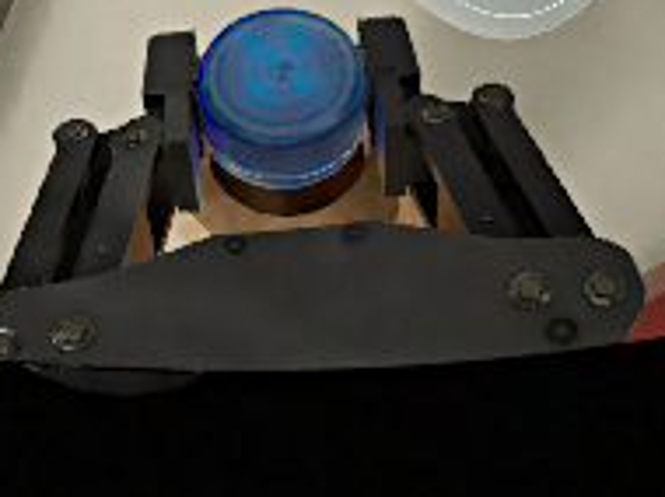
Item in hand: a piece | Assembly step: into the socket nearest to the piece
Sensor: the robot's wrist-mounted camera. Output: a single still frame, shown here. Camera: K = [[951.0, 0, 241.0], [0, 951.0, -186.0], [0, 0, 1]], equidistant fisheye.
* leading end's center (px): [283, 118]
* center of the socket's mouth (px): [287, 141]
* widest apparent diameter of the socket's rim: 163 px
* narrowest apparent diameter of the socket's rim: 144 px
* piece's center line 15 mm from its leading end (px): [281, 76]
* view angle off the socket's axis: 25 deg
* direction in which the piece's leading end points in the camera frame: [0.06, 0.76, 0.65]
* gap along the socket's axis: 7 mm
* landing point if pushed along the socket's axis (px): [284, 133]
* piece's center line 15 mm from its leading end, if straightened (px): [280, 82]
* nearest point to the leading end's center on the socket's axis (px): [286, 126]
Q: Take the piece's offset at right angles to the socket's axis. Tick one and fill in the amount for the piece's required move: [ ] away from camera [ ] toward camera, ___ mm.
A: Toward camera, 2 mm
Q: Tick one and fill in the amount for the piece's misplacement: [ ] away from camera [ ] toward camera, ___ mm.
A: Away from camera, 2 mm
